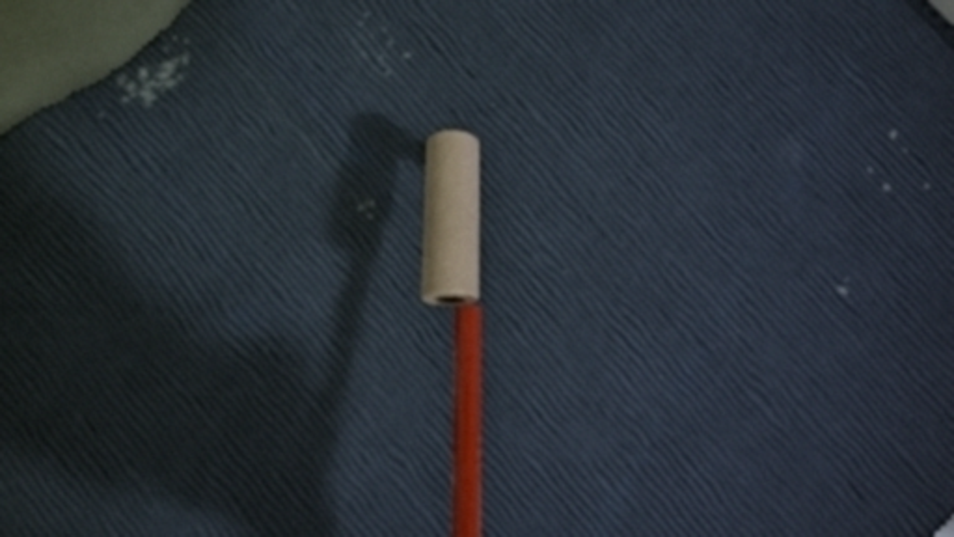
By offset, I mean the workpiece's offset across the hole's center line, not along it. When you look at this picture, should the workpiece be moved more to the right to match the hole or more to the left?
left
